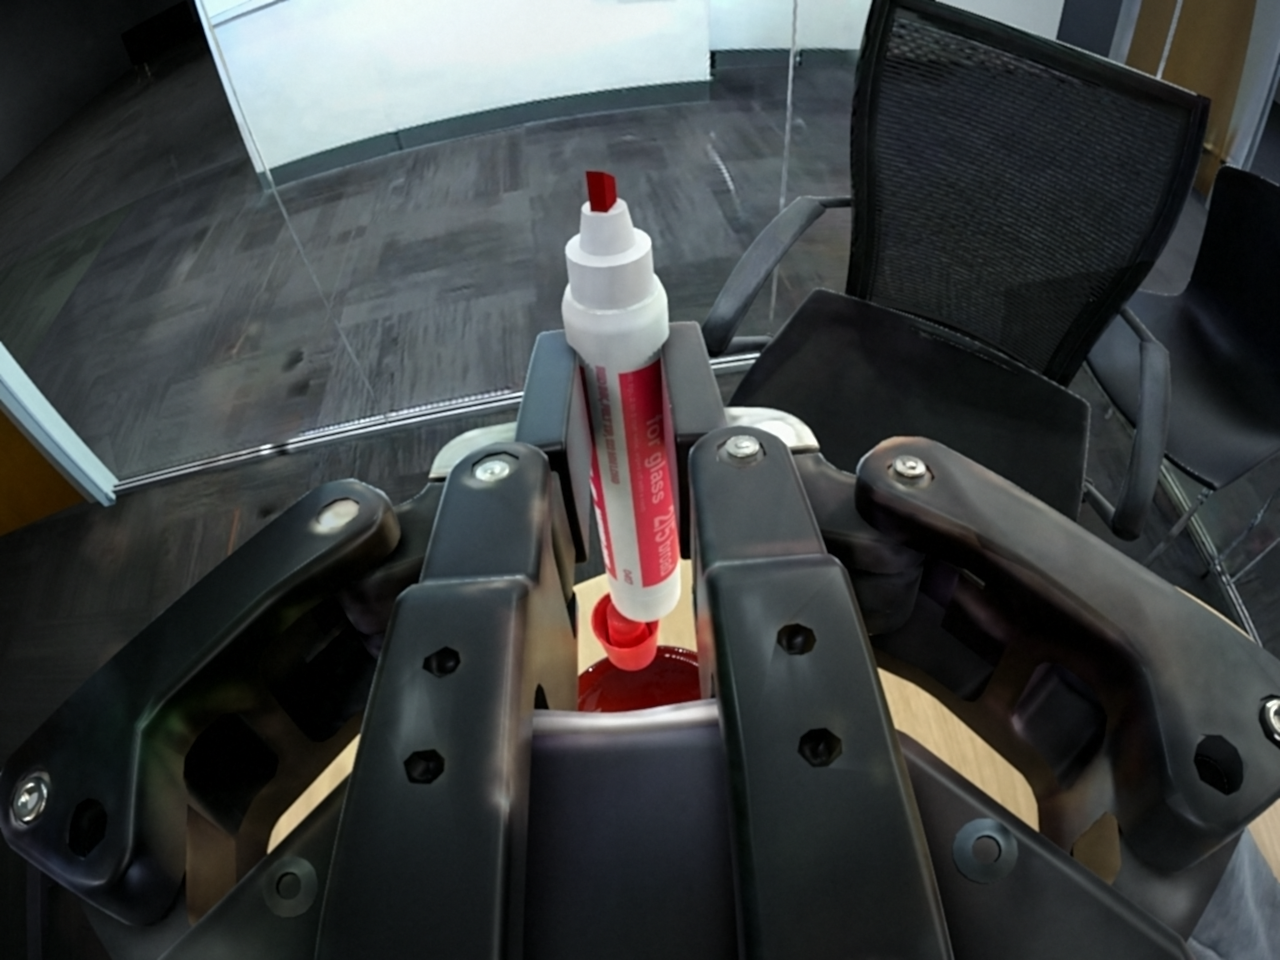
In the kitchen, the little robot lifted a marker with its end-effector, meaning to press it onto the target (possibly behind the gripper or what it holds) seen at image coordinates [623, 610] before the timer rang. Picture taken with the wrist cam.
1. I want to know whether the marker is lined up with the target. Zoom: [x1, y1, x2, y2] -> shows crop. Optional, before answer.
[570, 490, 720, 640]
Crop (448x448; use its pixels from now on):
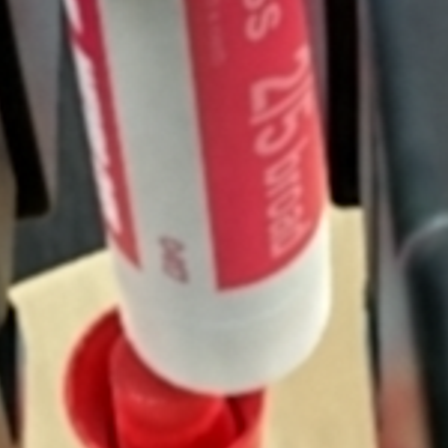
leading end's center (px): [226, 306]
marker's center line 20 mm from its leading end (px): [211, 178]
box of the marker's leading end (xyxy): [123, 219, 329, 396]
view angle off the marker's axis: 30°
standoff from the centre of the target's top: 2.9 mm
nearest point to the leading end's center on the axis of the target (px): [155, 345]
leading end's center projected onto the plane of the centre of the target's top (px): [228, 320]

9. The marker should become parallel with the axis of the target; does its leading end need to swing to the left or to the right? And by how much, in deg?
1° right

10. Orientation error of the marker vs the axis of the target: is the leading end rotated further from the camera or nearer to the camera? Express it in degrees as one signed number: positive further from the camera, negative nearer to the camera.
-4

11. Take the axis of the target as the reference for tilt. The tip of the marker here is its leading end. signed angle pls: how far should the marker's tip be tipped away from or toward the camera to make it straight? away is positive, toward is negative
+4°

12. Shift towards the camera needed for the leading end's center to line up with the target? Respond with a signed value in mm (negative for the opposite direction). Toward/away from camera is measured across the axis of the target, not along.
2.6
